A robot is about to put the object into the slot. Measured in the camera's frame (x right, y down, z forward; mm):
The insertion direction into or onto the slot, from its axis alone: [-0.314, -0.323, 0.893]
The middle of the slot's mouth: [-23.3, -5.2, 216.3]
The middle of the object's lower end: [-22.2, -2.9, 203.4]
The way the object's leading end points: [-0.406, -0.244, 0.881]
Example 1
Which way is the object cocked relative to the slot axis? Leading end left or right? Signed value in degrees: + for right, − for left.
-6
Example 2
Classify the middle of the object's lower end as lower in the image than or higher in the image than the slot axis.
higher
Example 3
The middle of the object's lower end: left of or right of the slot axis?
left
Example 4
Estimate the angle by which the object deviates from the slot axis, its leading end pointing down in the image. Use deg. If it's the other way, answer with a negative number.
4
